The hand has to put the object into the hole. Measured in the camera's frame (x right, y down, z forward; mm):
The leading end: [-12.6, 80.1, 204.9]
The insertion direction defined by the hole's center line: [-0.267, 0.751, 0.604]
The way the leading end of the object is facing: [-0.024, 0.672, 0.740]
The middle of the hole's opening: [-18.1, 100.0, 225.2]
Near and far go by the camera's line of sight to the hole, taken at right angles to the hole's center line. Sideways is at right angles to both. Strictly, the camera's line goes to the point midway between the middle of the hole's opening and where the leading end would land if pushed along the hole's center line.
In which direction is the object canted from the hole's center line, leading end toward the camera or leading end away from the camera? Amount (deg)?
Away, 13 deg
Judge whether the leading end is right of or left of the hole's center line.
Left
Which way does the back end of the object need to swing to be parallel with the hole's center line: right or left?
Right
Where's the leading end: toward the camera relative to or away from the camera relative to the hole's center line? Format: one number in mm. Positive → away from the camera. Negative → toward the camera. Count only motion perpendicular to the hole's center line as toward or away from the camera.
-3.9
